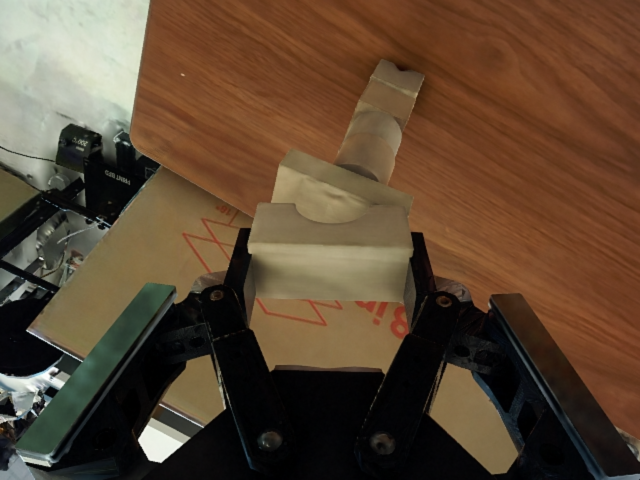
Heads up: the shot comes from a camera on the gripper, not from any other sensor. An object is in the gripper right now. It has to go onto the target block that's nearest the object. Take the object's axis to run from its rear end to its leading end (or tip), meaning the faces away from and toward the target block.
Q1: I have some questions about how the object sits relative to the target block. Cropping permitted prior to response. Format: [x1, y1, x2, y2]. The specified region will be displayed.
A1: [190, 90, 470, 370]
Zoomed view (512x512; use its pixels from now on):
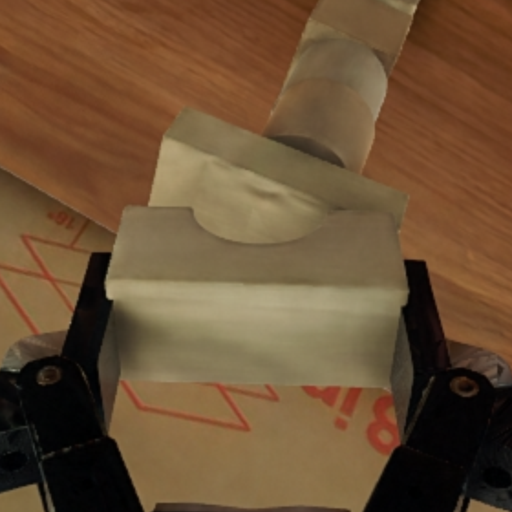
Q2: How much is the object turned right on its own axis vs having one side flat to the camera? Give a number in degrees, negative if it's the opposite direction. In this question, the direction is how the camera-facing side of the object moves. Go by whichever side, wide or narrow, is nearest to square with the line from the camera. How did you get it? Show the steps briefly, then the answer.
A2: Across its leading end, its midline runs from (128, 253) to (388, 260)
Square to the camera, that would run from (128, 252) to (388, 261)
So it's rolled about 1° left
Final answer: -1
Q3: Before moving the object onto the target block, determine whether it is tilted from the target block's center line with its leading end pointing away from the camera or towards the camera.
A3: Away
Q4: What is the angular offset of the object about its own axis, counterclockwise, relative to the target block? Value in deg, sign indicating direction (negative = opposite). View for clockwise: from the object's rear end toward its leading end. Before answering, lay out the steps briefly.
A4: Across its leading end, its midline runs from (128, 253) to (388, 260)
Matched to the target block, that would run from (130, 227) to (380, 285)
So it's rolled about 14° counterclockwise
Final answer: 14
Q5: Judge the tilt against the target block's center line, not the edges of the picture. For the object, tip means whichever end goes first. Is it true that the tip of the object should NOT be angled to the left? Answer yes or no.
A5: yes
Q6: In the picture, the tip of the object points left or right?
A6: left
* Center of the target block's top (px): (264, 226)
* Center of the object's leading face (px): (257, 257)
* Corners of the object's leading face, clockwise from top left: (123, 203), (395, 210), (382, 306), (132, 299)
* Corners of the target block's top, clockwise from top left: (161, 134), (401, 230), (360, 311), (142, 223)
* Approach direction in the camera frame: [0.31, -0.63, 0.71]
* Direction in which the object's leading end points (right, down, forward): [0.04, -0.61, 0.79]
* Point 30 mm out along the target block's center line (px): (226, 306)
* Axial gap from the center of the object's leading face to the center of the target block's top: 11.6 mm
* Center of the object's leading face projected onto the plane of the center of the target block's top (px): (271, 228)
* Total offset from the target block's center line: 1.7 mm
